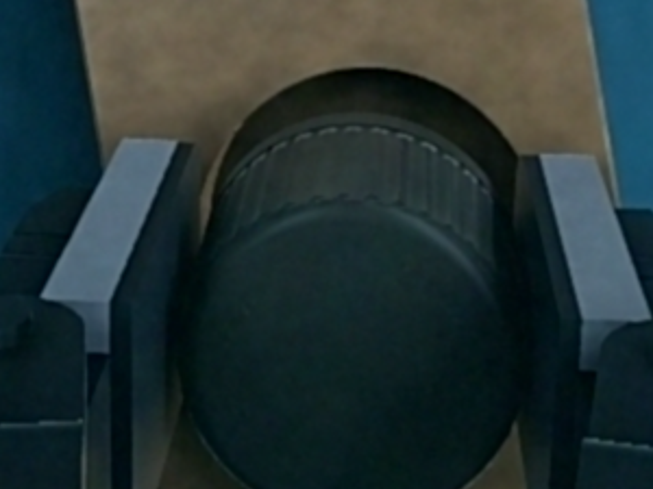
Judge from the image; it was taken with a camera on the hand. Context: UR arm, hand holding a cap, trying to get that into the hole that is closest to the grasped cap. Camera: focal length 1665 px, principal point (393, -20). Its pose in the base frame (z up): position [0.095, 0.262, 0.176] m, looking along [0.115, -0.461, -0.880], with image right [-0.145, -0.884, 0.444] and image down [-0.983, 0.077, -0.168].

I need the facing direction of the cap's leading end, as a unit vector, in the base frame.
[0.37, -0.48, -0.79]

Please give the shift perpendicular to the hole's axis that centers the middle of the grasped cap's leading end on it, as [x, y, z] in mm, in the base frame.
[-0.3, -0.5, 0.2]

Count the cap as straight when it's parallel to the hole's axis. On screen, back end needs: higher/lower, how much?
Higher, 14°

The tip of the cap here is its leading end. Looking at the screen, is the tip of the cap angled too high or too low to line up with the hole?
Too high

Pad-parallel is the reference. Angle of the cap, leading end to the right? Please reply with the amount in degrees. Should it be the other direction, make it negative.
1

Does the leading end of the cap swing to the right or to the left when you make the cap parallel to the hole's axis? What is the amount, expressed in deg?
left, 1°

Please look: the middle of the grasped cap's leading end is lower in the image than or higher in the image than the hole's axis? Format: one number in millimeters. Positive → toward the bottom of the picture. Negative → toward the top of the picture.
0

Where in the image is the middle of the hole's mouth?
(369, 247)

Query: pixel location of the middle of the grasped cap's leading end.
(360, 267)

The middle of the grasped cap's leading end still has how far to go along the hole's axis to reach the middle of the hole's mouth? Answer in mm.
Unclear when looking along the axis: probably 0 to 14 mm. A look from the side would help.

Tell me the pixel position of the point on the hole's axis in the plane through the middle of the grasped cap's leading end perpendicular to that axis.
(366, 269)

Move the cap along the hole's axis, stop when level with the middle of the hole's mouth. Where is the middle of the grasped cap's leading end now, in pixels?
(363, 246)

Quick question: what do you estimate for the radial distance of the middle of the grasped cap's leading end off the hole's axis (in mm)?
1 mm
